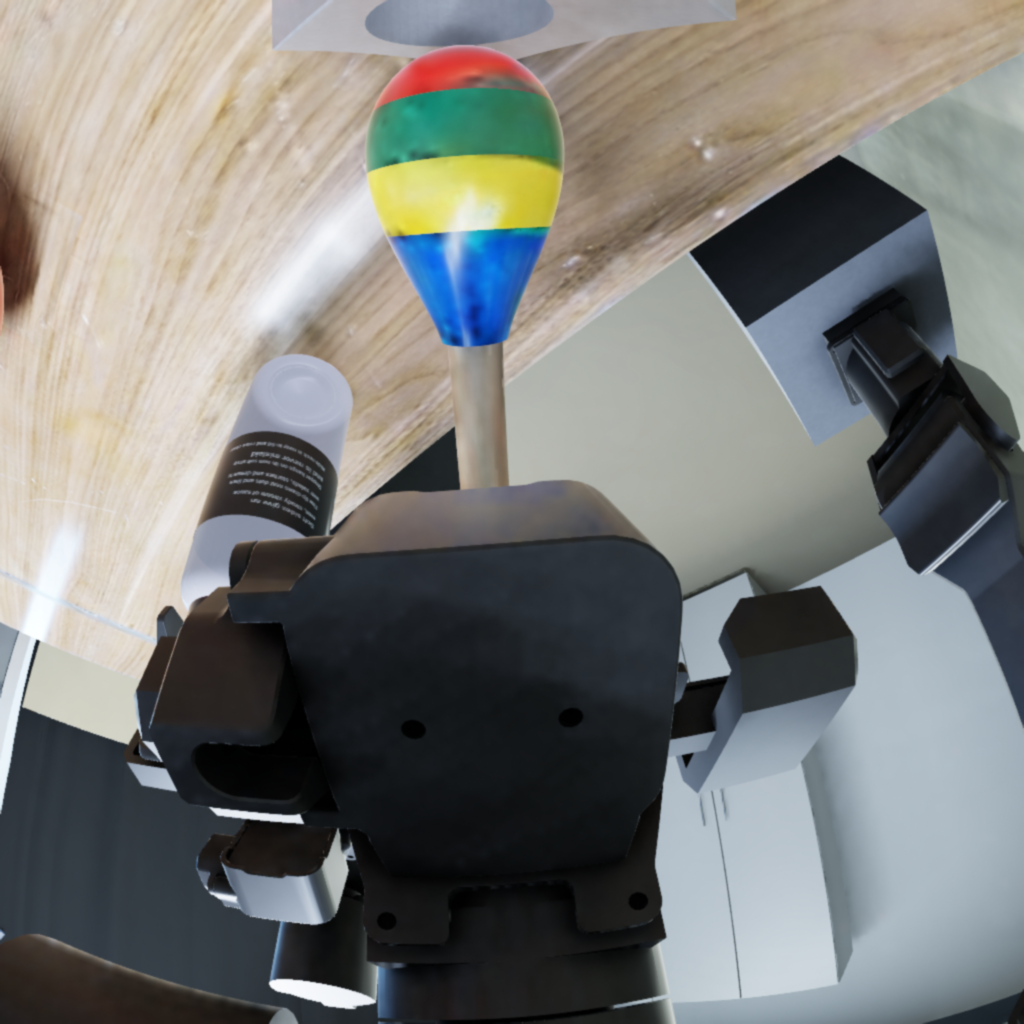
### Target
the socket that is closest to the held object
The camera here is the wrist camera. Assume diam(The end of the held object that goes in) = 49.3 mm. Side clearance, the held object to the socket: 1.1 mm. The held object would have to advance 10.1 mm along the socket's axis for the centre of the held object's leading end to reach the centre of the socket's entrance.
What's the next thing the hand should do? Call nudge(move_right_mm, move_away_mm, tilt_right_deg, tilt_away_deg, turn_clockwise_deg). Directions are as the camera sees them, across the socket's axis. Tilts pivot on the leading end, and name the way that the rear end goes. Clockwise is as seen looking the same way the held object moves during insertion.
nudge(0.2, 0.0, 0, 0, 0)
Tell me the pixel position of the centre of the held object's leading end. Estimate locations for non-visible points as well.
[459, 49]
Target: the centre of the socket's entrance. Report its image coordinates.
[459, 19]
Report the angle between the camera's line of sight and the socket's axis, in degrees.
67.8
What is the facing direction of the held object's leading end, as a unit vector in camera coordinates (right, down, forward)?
[-0.04, -0.85, -0.53]
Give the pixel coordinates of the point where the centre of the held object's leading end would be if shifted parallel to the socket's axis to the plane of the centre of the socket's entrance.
[458, 19]
